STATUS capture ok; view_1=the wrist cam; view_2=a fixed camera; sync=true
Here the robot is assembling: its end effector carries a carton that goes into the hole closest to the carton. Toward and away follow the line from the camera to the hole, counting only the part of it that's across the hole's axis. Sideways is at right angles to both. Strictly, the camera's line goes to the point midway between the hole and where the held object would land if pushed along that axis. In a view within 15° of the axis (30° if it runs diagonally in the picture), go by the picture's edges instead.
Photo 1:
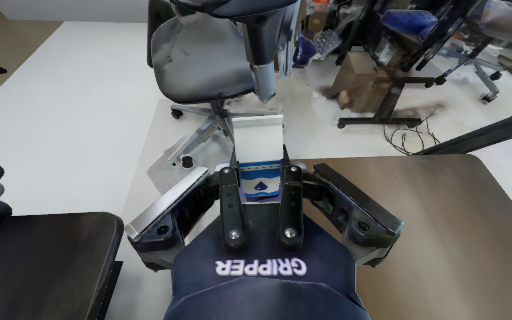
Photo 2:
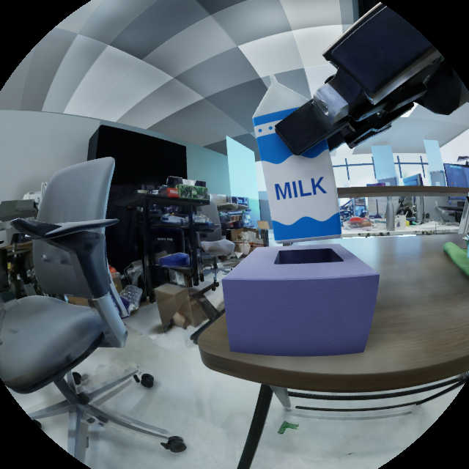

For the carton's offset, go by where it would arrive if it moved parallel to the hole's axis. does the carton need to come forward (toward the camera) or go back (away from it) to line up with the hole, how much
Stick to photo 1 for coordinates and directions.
back, 2 mm

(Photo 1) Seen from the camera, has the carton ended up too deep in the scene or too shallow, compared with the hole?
Too shallow

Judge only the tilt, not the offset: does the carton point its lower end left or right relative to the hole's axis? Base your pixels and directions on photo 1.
Right

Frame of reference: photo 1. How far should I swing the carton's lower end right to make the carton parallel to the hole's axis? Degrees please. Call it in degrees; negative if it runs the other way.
-4

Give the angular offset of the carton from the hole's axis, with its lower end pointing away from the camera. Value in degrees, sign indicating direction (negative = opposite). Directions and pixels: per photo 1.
-3

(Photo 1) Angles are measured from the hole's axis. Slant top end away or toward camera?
toward

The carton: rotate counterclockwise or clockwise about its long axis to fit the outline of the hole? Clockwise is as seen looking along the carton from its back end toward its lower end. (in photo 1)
Counterclockwise
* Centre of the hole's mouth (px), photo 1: [260, 184]
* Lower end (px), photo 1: [260, 182]
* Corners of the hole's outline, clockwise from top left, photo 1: [241, 172], [271, 167], [279, 196], [247, 202]
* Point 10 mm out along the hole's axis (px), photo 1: [260, 181]
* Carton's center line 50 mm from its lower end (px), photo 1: [259, 159]
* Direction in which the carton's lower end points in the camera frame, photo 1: [0.04, 0.55, 0.84]
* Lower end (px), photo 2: [309, 236]
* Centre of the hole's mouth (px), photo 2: [307, 255]
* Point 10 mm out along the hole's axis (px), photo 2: [306, 240]
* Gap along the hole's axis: 12 mm
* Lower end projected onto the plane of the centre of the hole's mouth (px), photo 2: [310, 255]
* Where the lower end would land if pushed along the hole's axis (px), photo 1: [260, 185]
